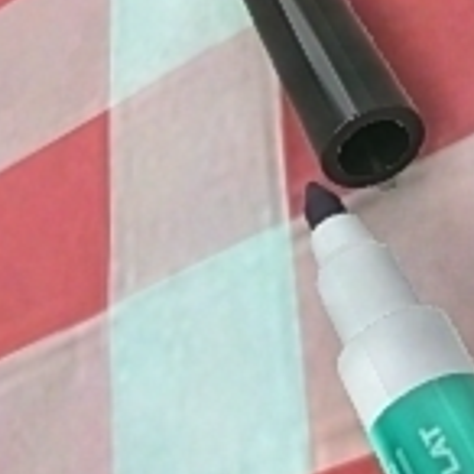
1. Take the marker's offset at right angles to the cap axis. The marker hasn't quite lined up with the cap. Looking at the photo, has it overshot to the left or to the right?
It has overshot to the left.
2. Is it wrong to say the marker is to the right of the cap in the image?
Yes
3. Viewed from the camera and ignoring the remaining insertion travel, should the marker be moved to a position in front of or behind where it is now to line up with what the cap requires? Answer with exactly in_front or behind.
behind
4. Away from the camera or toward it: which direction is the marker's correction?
Away from the camera.
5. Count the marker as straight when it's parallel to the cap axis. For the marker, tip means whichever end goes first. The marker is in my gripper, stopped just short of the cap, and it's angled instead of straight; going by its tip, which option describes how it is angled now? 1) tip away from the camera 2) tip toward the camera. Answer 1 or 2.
2
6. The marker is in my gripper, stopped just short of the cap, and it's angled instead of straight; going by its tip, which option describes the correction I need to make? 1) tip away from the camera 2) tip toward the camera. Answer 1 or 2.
1
